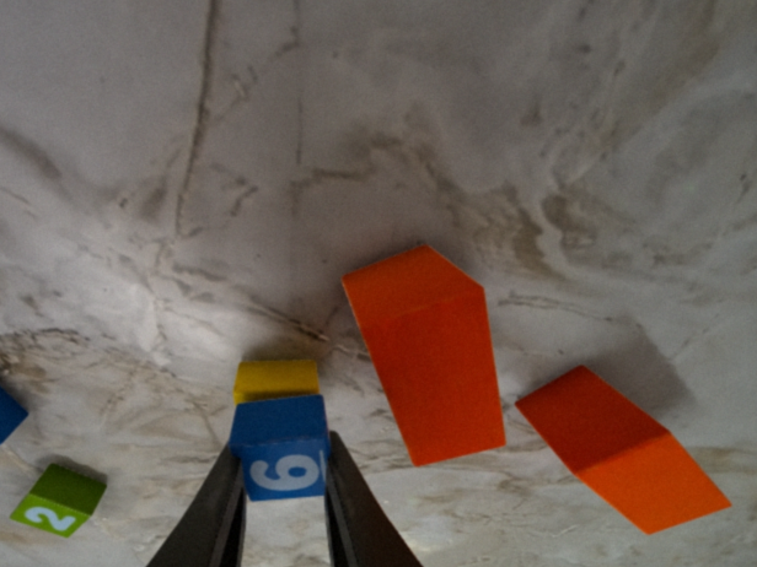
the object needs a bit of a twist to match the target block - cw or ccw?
cw
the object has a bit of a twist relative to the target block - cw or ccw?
ccw
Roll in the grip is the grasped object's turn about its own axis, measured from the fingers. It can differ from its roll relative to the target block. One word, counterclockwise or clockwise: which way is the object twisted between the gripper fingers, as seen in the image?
counterclockwise
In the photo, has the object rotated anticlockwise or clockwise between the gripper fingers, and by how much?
It has rotated 9° anticlockwise between the fingers.
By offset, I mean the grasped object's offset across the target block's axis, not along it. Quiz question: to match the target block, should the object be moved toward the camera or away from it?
Away from it
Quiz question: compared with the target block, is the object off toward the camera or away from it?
Toward it
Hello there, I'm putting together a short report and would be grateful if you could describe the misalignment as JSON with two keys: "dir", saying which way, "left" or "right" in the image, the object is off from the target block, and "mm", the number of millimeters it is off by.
{"dir": "right", "mm": 3.0}
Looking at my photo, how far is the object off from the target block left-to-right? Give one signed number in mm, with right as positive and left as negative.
+3.0 mm
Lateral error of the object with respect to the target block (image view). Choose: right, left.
Right
